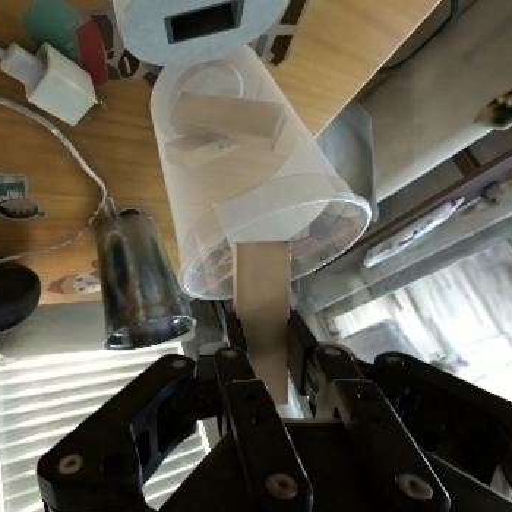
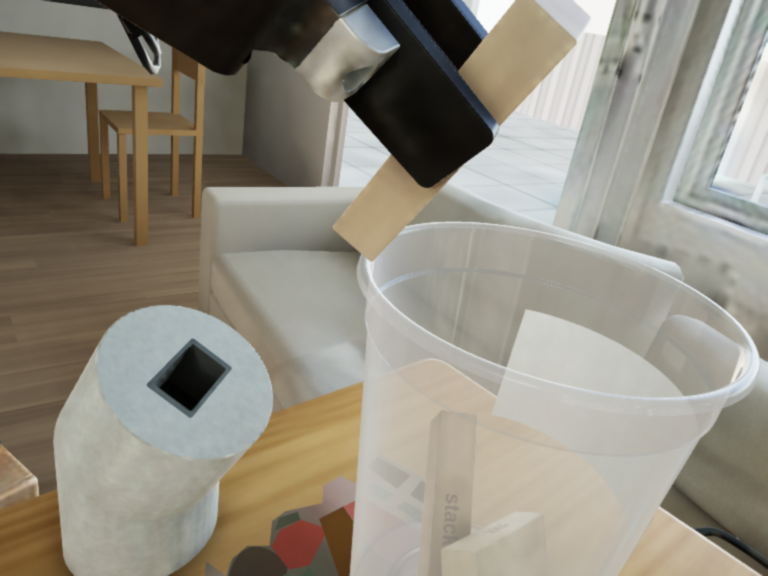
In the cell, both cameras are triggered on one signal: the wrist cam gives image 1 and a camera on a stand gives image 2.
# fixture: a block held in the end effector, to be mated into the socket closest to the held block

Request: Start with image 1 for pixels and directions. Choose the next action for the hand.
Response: Tilt the block's back end 10° to the right, pivoting on its leading end. Twist it 2° anticlockwise, as seen from its back end. Shift the block 6.4 mm to the left and 15.6 mm nearer to the camera. Then push it straight in.

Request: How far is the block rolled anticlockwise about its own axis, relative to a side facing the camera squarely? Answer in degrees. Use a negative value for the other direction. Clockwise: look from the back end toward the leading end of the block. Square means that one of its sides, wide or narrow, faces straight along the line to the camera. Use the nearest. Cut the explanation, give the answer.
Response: -12
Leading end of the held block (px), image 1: (259, 242)
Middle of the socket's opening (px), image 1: (204, 22)
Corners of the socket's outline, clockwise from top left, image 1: (170, 18), (238, 0), (234, 26), (173, 41)
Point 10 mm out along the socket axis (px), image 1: (209, 51)
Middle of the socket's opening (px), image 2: (191, 376)
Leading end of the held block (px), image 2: (368, 226)
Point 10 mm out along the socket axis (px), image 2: (203, 359)
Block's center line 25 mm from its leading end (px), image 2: (419, 168)
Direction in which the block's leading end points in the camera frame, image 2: [-0.54, 0.53, 0.65]
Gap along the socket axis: 83.6 mm
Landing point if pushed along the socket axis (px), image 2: (237, 386)
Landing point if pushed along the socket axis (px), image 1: (224, 38)

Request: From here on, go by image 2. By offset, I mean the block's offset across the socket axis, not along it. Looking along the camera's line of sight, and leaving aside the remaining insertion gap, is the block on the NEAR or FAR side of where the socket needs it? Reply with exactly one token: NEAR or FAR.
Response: FAR

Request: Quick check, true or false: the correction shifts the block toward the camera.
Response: True
